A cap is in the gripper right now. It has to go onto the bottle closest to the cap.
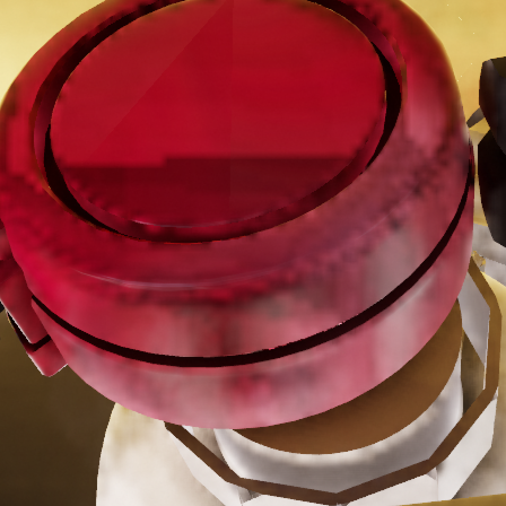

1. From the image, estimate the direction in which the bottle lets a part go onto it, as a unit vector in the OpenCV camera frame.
[0.16, 0.64, 0.75]
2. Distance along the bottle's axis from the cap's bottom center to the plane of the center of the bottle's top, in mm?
15 mm
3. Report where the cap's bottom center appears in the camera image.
(237, 230)
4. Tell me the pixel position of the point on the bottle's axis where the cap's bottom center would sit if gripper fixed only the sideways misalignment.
(302, 241)
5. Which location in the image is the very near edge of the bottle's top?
(356, 451)
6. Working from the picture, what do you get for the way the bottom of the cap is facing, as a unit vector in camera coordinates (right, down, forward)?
[0.15, 0.64, 0.76]
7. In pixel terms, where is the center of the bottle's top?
(319, 321)
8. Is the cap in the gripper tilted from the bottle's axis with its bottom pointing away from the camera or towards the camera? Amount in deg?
0°
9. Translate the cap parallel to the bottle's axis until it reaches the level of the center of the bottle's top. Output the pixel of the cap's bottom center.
(261, 310)
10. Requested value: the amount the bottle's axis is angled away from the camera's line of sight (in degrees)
32
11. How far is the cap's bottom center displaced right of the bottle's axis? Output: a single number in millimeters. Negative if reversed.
-6
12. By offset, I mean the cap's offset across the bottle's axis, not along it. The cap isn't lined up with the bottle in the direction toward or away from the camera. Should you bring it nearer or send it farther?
Nearer
